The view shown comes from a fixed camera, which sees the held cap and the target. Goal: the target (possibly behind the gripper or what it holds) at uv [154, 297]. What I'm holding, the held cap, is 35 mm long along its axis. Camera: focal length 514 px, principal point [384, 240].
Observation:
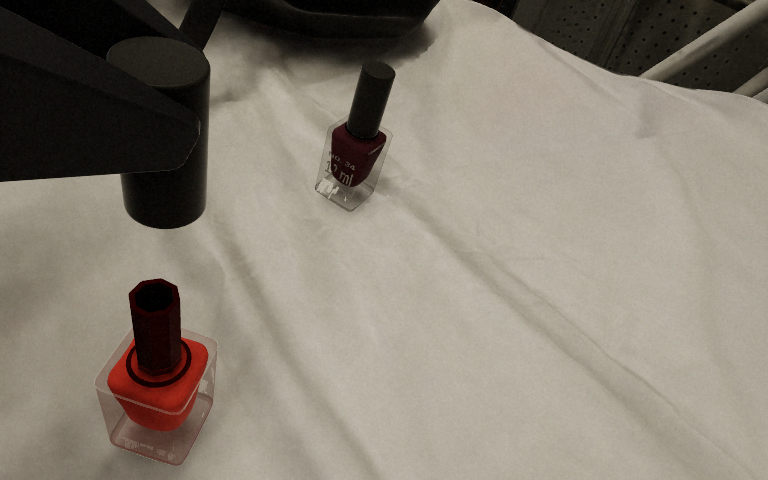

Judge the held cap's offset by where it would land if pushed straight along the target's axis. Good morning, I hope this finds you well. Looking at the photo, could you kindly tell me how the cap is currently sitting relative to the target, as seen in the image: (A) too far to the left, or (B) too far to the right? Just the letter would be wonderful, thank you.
B
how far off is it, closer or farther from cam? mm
farther, 1.1 mm
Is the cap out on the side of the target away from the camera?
Yes
